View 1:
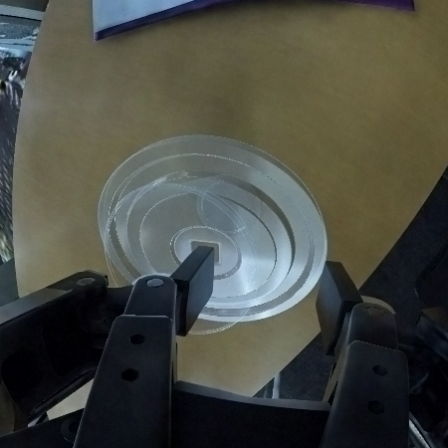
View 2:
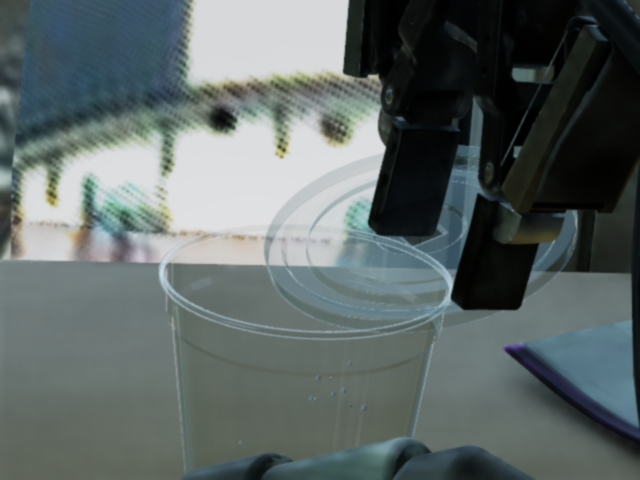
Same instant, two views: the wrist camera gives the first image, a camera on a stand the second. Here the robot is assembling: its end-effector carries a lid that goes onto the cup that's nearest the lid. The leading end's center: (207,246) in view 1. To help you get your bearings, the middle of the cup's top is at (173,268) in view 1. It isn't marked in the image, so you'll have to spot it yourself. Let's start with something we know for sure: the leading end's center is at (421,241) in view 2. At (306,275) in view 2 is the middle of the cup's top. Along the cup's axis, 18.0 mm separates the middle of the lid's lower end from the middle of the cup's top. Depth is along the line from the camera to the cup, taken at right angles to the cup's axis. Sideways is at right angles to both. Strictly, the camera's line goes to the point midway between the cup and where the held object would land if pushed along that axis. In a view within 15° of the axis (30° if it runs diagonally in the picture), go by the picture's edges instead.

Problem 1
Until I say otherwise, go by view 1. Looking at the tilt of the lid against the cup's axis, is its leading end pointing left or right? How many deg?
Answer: left, 14 deg
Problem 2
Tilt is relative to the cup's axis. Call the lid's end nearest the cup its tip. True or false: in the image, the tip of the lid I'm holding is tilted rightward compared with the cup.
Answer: False
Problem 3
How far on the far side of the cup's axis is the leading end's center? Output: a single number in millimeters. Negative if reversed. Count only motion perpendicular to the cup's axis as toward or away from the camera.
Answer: -36
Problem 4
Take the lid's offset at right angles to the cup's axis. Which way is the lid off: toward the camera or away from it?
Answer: Toward the camera, 36 mm.
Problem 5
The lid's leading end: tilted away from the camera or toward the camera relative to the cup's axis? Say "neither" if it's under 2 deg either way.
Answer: toward
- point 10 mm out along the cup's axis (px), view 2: (308,246)
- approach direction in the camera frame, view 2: [-0.06, 0.93, 0.35]
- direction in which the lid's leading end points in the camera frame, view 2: [0.14, 0.83, 0.54]
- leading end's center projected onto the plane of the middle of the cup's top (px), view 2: (417,294)
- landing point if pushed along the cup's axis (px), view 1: (219,231)
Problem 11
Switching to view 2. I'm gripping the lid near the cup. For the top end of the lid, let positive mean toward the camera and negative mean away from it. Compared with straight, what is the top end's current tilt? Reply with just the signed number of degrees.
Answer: 13
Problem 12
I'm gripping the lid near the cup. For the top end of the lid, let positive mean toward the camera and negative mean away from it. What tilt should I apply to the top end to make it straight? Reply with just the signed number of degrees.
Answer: -13
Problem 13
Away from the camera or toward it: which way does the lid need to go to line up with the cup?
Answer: away
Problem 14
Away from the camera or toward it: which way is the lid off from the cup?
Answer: toward
